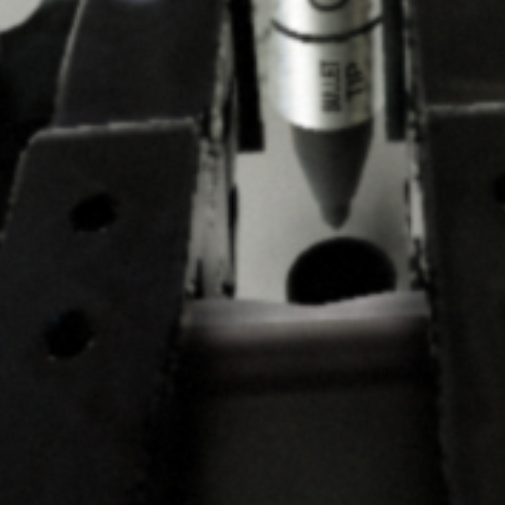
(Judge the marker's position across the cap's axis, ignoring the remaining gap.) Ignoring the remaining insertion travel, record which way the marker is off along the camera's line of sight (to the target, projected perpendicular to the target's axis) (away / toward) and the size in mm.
Toward, 8.2 mm
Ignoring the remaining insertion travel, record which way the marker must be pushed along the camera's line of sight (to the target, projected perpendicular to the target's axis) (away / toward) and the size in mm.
Away, 8.2 mm
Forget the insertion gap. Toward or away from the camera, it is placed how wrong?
Too much toward the camera
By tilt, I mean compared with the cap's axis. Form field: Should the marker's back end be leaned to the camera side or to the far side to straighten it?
The back end should be leaned 3° to the far side.
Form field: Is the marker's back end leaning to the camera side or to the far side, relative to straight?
The back end leans 3° to the camera side.
